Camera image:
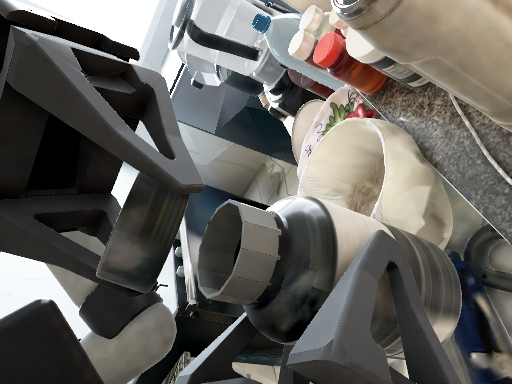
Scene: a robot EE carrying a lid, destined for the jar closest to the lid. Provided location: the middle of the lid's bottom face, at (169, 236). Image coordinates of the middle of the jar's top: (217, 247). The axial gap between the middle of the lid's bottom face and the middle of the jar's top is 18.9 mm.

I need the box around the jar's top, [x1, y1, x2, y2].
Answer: [196, 199, 242, 297]
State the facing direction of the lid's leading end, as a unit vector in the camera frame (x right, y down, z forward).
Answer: [0.89, 0.38, 0.24]
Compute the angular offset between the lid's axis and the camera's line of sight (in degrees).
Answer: 84.9 deg
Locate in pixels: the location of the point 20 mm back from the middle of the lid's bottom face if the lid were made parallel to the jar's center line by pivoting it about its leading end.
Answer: (119, 224)
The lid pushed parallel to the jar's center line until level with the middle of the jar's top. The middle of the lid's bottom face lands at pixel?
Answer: (212, 247)
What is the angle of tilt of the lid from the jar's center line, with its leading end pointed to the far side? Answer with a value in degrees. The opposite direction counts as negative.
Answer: -11.4
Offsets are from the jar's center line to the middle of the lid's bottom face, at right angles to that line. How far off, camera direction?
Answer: 5 mm too far from the camera.
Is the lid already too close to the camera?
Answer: No
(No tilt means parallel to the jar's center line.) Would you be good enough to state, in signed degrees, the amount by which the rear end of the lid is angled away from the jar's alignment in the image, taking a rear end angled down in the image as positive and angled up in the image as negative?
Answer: -6.4°
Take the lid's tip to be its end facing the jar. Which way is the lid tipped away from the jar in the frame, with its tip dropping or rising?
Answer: dropping
